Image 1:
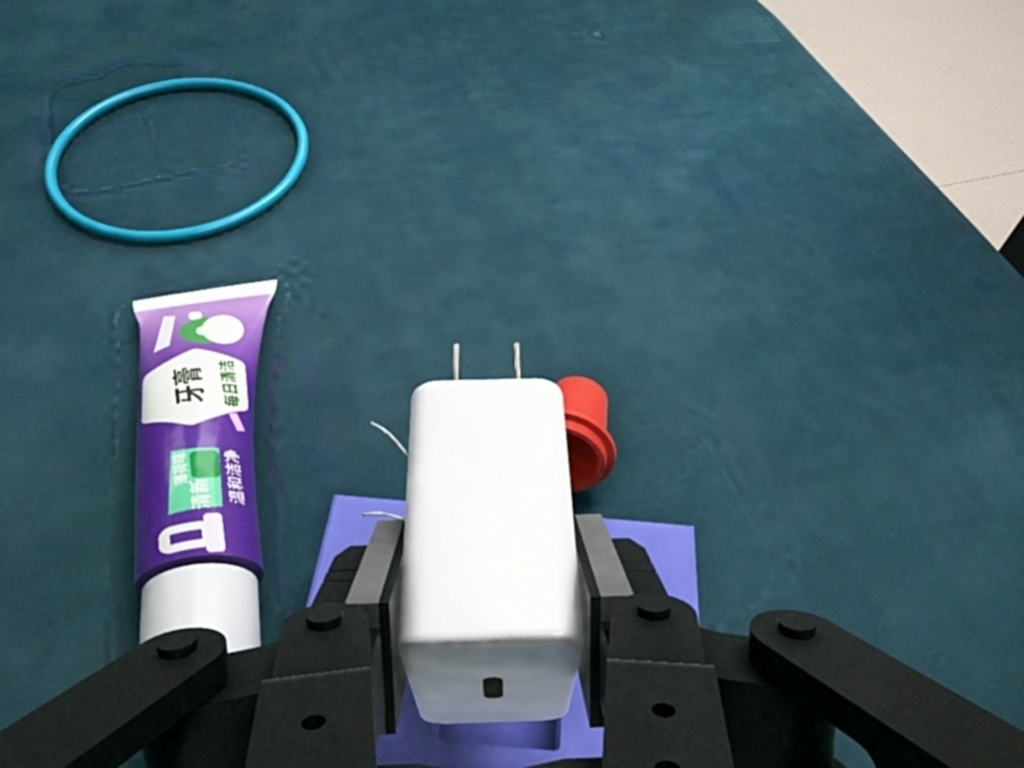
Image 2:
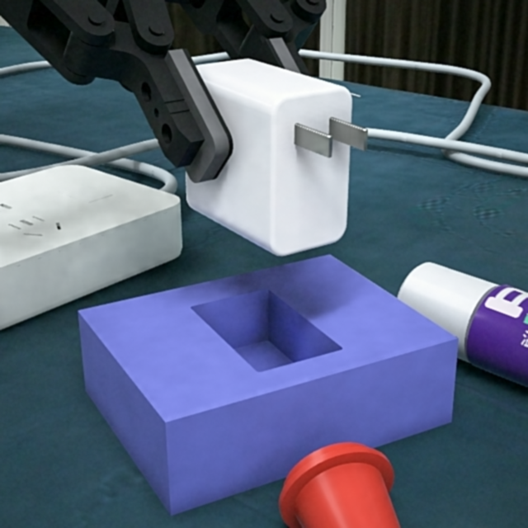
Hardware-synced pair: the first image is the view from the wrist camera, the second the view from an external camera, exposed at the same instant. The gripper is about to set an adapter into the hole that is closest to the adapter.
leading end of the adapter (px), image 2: (263, 225)
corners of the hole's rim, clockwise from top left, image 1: (457, 539), (569, 549), (559, 751), (430, 738)
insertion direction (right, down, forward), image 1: [-0.02, 0.60, 0.80]
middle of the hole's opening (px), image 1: (504, 637)
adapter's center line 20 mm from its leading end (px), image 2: (264, 167)
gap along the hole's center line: 34.6 mm
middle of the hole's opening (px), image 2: (263, 326)
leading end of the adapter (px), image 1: (492, 603)
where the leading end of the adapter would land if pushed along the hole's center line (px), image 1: (492, 653)
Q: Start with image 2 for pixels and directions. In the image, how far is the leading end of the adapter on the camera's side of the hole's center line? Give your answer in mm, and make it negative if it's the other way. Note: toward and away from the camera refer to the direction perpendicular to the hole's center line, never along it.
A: -5.2
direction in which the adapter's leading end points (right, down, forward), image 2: [-0.01, 0.92, 0.40]
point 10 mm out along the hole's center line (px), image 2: (262, 300)
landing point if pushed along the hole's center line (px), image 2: (264, 319)
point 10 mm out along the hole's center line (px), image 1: (505, 623)
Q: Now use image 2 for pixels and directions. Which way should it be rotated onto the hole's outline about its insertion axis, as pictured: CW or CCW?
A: CW
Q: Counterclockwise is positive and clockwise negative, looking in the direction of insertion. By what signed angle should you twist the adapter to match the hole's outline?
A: -6.8°
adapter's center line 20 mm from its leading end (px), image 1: (491, 565)
